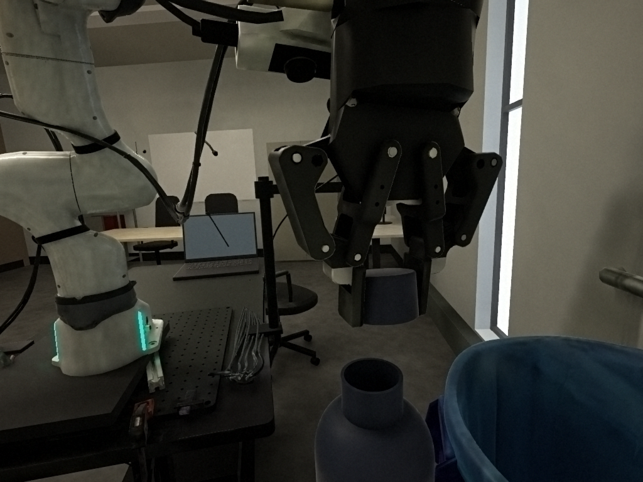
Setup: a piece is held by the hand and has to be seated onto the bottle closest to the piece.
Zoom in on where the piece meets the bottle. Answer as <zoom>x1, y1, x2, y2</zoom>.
<zoom>260, 220, 470, 430</zoom>
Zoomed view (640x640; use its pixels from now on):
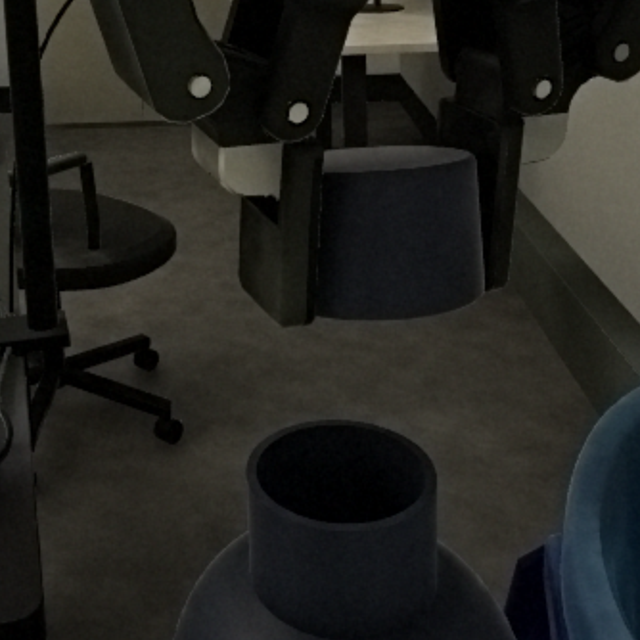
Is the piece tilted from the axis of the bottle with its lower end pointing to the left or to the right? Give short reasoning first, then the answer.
Lower end at (378, 293)
20 mm back along its center line: (372, 197)
If it were straight, that would be at (377, 200)
The difference has a component of 5.4 px to the left
At about 4.96 px/mm, that's 5.4 / 4.96 = 1.1 mm
Its upper end leans asin(1.1 / 20) = 3° that way, so its lower end points to the right
=> Right
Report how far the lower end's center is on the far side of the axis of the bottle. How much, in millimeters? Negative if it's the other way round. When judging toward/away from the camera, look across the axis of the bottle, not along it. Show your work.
Lower end at (378, 293), bottle at (339, 469)
Gap along the axis ≈ 27.4 mm
Pushed straight on, it lands at (380, 414)
Its miss has a component of 56.8 px further from the camera
Scale that way ≈ 2.75 px/mm
Offset = 56.8 / 2.75 = 20.7 mm
=> 20.7
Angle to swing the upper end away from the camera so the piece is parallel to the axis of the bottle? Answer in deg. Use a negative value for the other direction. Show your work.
If it were straight, the piece would be seen about 66° from end-on
It's seen about 75° from end-on
Its upper end leans 75 - 66 = 9° further from the camera, so its lower end points nearer to the camera
=> -9
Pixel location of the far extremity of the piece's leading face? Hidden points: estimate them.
(377, 269)
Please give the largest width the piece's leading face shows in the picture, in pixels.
208 px
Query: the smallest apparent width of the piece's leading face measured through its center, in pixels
54 px
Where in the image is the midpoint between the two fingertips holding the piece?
(372, 294)
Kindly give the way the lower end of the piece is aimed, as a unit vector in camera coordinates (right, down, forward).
[0.07, 1.00, 0.02]
